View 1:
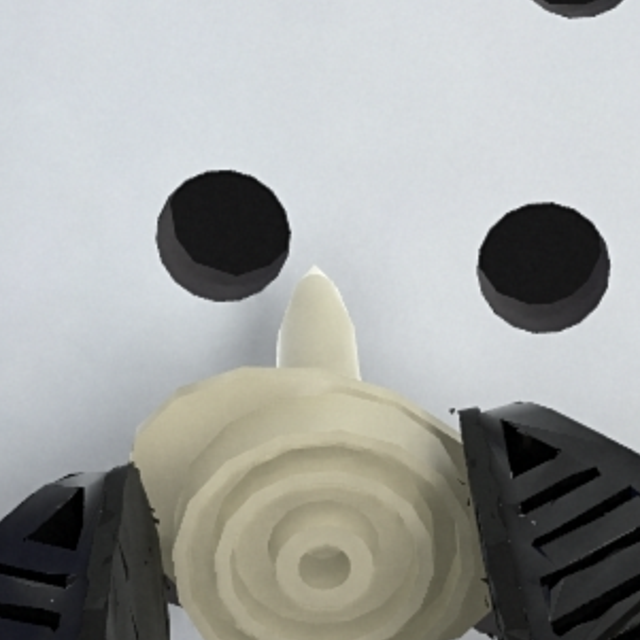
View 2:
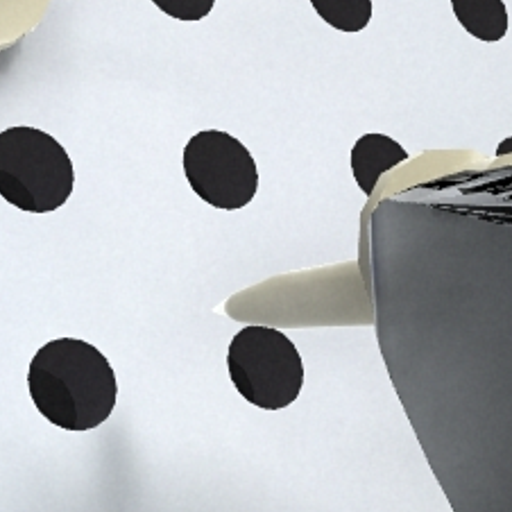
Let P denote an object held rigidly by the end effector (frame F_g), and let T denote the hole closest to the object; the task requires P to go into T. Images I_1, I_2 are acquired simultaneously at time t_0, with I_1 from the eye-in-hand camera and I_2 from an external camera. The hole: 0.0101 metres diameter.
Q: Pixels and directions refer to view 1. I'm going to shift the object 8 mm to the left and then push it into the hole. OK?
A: Not yet. Tilt the object's back end 3 degrees to the left and 15 degrees toward the top of the picture, pivoting on its leading end. Then make that move, and slide it straight in.
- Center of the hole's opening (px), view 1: x=223, y=236
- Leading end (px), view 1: x=314, y=264
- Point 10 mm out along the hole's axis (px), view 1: x=212, y=260
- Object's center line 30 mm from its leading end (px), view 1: x=321, y=487
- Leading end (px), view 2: x=210, y=310
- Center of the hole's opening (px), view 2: x=73, y=383
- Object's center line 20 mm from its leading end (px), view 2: x=355, y=292
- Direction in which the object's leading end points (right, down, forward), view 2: [-0.53, 0.00, 0.85]
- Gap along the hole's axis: 17 mm
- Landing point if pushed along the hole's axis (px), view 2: x=132, y=362
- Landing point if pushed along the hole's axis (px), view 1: x=324, y=222
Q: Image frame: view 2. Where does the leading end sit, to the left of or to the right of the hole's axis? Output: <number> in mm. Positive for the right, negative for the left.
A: 7
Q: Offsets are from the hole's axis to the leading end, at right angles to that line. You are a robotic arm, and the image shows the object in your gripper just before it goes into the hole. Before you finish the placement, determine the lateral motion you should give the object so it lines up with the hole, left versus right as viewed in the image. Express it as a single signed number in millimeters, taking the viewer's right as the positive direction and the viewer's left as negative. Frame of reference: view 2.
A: -7 mm
